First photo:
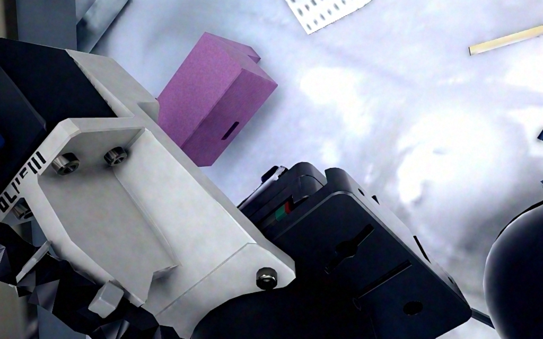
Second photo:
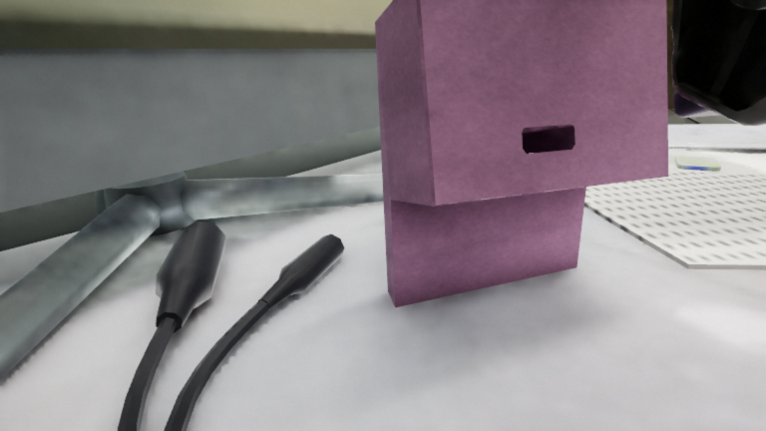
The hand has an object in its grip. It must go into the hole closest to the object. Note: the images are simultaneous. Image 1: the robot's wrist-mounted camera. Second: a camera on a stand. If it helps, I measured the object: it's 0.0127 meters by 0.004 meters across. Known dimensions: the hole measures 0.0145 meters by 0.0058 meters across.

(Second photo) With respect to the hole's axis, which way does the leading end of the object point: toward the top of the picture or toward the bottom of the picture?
down

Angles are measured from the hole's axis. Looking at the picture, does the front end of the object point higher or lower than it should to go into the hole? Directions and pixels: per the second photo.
lower

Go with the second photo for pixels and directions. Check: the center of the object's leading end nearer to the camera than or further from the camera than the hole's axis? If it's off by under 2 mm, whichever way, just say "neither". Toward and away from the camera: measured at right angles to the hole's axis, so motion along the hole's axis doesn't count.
neither

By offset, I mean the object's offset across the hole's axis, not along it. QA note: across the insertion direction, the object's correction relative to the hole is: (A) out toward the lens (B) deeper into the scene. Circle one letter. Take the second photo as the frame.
A

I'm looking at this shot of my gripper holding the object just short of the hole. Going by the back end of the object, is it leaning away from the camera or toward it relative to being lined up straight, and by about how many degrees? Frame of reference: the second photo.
Toward the camera, 7°

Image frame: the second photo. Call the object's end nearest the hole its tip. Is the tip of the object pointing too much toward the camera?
No
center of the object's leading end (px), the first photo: [268, 171]
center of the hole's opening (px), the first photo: [230, 130]
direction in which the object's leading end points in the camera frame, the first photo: [-0.54, -0.78, 0.31]
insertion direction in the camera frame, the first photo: [-0.67, -0.70, 0.23]
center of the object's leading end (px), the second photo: [702, 104]
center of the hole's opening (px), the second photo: [549, 138]
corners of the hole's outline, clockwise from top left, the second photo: [521, 127], [574, 124], [575, 149], [523, 154]
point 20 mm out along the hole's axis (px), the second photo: [621, 129]
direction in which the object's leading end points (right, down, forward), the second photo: [-0.17, 0.02, 0.98]
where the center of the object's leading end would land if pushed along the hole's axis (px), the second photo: [551, 128]
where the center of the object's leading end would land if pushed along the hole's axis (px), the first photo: [229, 129]
